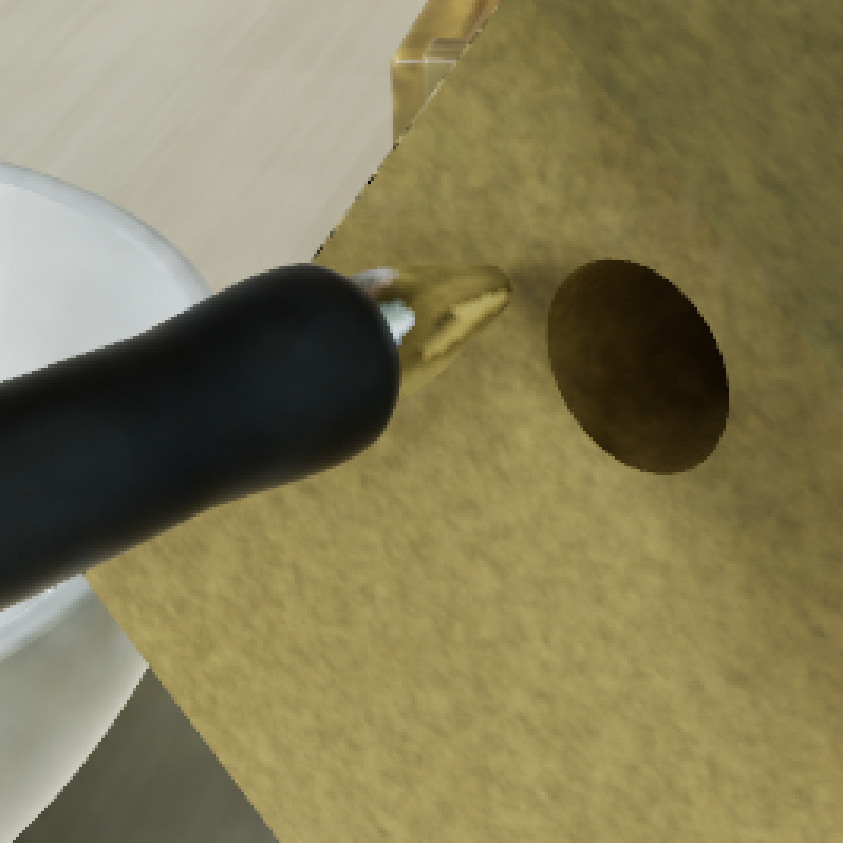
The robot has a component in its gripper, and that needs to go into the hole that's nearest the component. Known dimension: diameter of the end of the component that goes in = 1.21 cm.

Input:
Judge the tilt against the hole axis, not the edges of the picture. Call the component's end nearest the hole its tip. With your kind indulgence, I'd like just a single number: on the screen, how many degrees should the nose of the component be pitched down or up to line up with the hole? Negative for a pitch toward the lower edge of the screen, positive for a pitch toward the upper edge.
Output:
+4°

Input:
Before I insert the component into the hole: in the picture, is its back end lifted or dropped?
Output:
Lifted

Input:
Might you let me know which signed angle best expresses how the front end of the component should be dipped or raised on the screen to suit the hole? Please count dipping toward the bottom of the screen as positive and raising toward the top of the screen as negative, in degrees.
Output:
-4°

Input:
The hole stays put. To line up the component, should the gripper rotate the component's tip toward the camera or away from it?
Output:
Rotate the tip 2° toward the camera.

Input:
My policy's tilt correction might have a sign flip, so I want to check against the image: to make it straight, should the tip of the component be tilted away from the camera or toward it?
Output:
The tip should be tilted toward the camera.

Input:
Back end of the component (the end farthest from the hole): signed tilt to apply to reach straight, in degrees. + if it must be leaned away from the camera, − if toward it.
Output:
2°

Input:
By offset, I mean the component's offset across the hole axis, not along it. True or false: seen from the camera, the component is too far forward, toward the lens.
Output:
False

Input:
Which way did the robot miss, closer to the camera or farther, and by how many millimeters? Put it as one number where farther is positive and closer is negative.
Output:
+5.0 mm

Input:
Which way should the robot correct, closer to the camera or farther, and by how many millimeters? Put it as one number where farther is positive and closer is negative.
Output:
-5.0 mm

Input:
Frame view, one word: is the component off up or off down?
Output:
up

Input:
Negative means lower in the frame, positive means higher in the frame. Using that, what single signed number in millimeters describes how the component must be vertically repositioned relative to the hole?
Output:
-8.5 mm
